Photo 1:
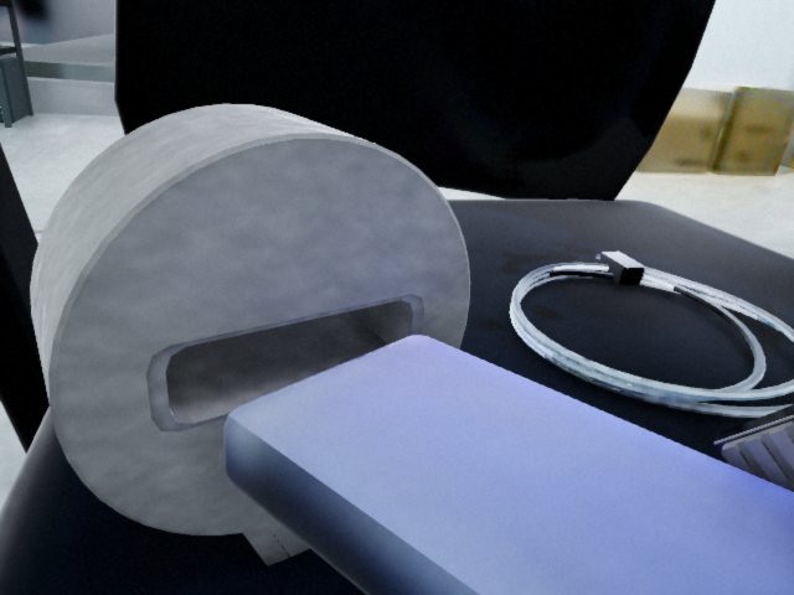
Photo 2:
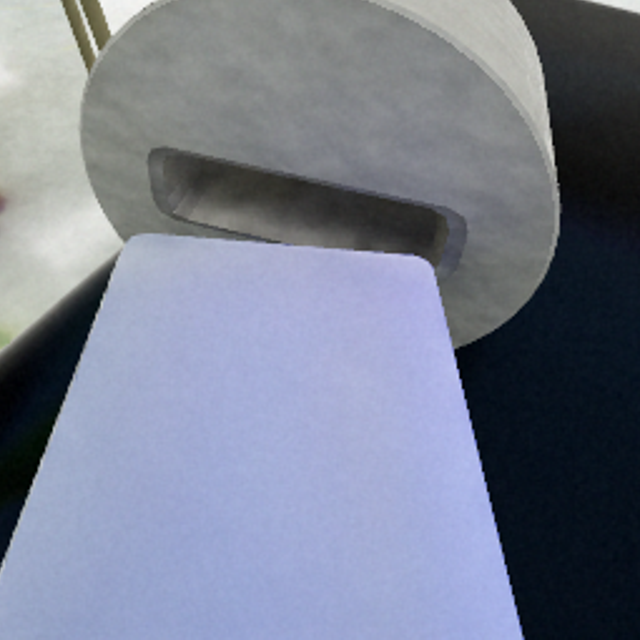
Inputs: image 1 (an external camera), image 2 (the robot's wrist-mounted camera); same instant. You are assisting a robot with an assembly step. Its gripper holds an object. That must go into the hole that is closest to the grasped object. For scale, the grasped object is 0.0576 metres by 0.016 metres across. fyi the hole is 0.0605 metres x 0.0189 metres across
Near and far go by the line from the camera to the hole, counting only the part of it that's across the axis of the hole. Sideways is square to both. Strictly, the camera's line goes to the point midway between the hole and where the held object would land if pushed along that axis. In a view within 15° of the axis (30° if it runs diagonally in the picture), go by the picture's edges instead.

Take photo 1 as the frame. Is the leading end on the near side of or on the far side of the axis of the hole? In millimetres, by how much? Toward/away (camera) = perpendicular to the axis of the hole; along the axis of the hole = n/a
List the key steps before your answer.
Photo 1: leading end at (332, 391), hole at (305, 357)
Photo 2: leading end at (280, 265), hole at (298, 214)
Let g be the gap along the axis, d the offset away from photo 1's camera, and s the offset to the right in photo 1
s ≈ -0.8 mm
In photo 1 it looks 9.4 mm out along the axis: 0.65 g + 0.76 d = 9.4
In photo 2 it looks 0.6 mm across the axis (right is positive): 0.76 d + 0.65 s = 0.6
Solving: g = 12.7 mm, d = 1.5 mm
=> 1.5 mm to the far side

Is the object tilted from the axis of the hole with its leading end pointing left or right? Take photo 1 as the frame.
Left

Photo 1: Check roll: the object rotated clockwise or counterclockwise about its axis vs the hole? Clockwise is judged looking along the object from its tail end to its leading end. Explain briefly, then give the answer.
Across its leading end, its midline runs from (330, 419) to (334, 362)
Matched to the hole, that would run from (331, 418) to (332, 363)
So it's rolled about 4° clockwise
=> Clockwise
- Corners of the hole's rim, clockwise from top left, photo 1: (163, 351), (415, 297), (407, 361), (171, 429)
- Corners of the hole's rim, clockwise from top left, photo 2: (159, 149), (454, 213), (435, 278), (169, 215)
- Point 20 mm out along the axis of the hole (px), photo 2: (267, 289)
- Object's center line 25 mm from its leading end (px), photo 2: (273, 387)
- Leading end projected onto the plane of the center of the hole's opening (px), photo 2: (299, 220)
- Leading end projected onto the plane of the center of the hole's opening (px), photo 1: (305, 362)
